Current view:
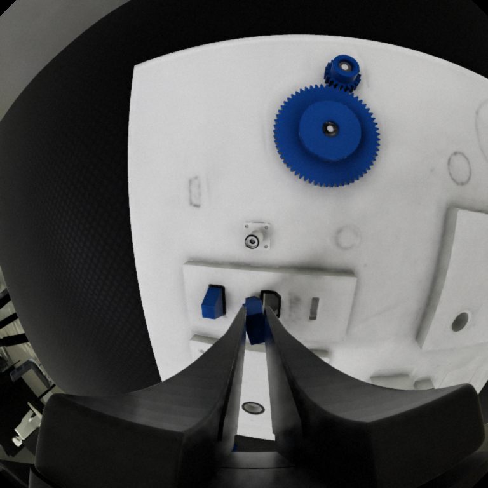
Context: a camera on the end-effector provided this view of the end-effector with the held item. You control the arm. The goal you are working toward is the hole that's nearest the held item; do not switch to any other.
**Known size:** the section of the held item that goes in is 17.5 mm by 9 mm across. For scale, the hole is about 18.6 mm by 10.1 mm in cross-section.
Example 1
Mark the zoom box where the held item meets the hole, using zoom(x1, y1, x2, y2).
zoom(210, 240, 310, 340)
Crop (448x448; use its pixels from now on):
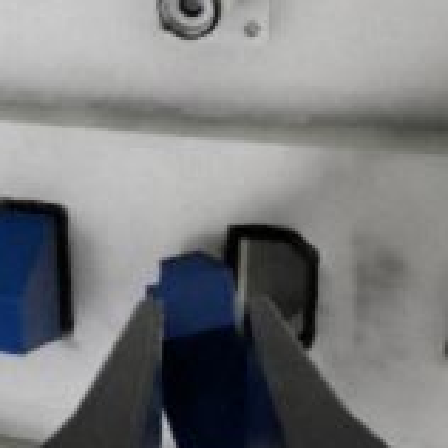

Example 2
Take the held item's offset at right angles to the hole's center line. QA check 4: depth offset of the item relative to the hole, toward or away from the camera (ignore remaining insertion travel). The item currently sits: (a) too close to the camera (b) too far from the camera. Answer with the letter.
b

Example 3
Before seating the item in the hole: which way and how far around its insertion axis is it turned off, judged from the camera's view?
counterclockwise 16°

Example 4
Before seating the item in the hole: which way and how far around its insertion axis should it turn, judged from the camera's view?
clockwise 16°

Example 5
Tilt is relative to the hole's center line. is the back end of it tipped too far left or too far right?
right

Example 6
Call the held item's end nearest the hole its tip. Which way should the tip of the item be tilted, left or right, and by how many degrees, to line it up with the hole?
Right, 11 degrees

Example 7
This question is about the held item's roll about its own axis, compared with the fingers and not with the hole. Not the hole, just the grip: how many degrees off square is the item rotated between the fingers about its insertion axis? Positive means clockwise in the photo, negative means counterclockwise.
-15°

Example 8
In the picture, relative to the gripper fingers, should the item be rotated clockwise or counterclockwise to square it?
It should be rotated clockwise.

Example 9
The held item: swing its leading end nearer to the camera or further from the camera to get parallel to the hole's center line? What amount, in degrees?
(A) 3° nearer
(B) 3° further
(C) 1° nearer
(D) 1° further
A

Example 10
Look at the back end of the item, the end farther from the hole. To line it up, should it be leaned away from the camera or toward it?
Away

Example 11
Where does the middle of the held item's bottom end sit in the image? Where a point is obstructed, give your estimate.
(205, 303)

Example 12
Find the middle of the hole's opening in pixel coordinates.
(271, 296)

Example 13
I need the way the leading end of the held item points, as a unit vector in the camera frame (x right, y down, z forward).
[0.03, -0.24, 0.97]

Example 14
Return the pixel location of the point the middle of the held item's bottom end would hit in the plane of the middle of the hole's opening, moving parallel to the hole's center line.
(209, 291)
